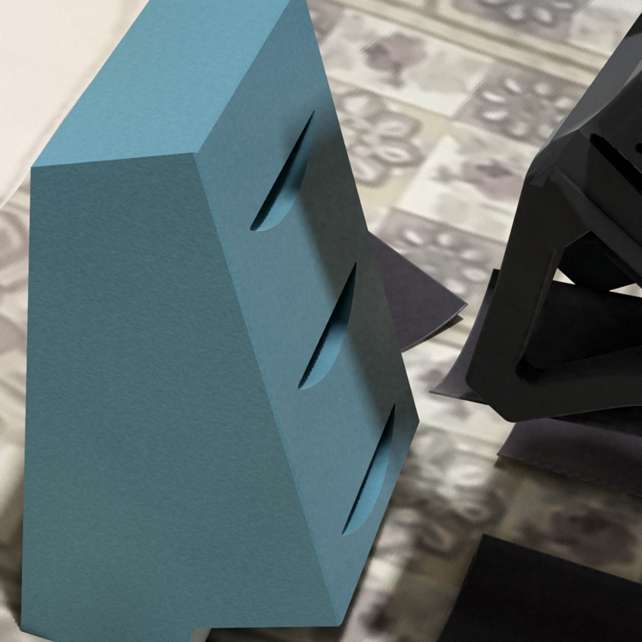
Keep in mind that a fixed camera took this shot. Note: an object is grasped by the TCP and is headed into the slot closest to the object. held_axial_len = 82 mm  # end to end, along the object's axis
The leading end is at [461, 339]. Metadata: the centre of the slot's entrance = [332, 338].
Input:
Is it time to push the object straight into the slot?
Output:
Not yet. Tilt the object's rear end 15° toward the top of the picture and 4° to the near side, pivoting on its leading end. Move the object 2 mm toward the top of the picture. Then slide it straight in.
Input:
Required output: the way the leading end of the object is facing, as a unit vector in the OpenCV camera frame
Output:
[-0.94, -0.19, 0.28]
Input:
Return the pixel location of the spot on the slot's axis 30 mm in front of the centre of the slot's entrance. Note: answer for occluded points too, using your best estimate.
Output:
[454, 331]
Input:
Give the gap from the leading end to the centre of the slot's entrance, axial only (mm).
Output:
32 mm
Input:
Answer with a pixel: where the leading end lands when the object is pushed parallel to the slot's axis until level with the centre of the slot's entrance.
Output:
[333, 347]
